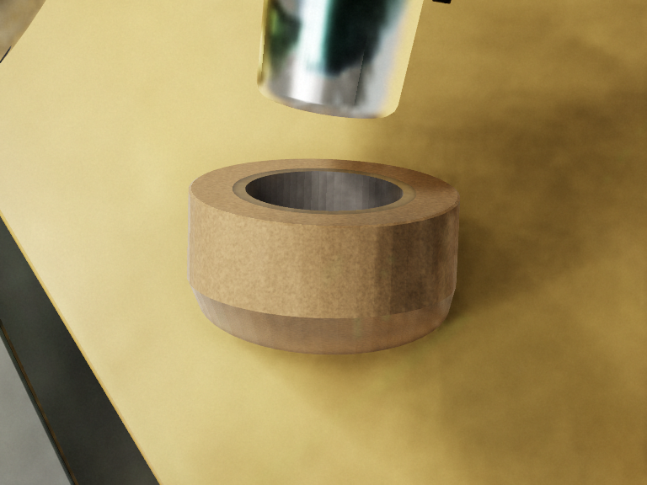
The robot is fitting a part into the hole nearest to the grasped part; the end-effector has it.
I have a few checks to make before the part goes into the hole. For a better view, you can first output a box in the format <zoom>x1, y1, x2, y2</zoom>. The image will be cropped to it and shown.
<zoom>160, 0, 500, 340</zoom>
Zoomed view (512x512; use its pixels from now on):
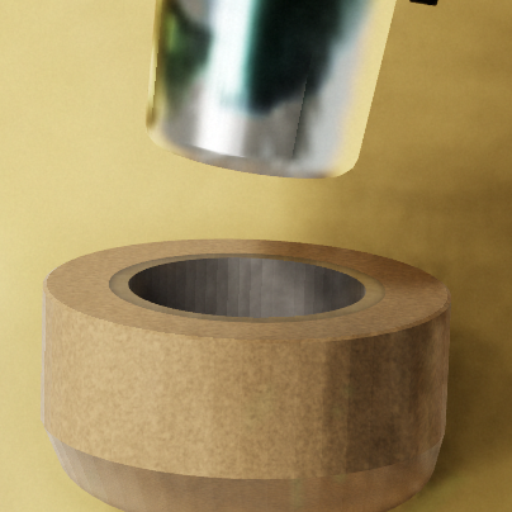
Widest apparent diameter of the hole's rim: 237 px
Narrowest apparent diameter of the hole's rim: 59 px
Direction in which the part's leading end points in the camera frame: [-0.16, 0.96, 0.23]
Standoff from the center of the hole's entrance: 32 mm
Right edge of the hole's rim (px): (366, 290)
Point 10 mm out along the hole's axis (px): (248, 246)
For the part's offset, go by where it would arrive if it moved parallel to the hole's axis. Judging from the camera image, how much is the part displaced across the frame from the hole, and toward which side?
1 mm toward the left
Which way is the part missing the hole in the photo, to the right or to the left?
It's missing it to the left.
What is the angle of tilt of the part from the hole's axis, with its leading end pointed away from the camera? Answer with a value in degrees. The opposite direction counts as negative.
-2.6
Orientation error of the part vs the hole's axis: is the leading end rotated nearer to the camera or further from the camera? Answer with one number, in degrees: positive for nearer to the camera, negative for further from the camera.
2.6
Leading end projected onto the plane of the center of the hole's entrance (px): (244, 286)
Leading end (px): (248, 157)
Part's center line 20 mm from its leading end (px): (262, 75)
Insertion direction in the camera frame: [-0.03, 0.96, 0.27]
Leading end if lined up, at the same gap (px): (251, 157)
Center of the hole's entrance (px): (247, 286)
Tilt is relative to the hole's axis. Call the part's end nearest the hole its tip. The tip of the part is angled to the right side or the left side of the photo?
It is angled to the left side.
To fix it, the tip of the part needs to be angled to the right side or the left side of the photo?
It needs to be angled to the right side.
